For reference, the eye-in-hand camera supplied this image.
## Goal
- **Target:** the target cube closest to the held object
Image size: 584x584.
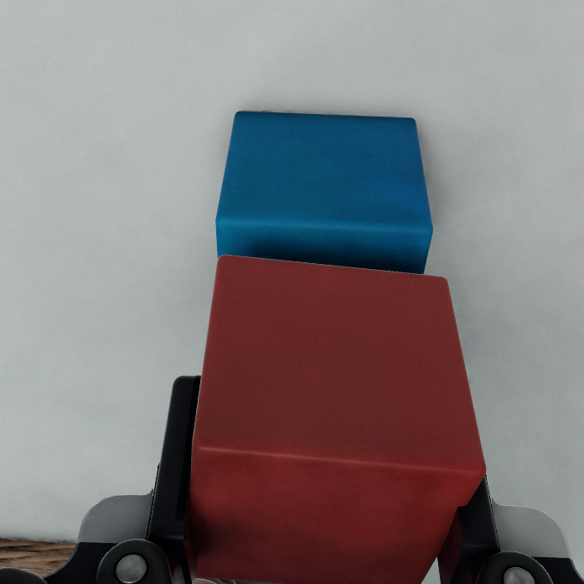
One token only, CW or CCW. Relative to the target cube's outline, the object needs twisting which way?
CCW
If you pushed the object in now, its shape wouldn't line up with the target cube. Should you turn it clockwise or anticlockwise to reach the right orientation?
Turn it anticlockwise.
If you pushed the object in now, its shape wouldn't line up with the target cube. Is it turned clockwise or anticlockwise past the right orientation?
It's turned clockwise past it.
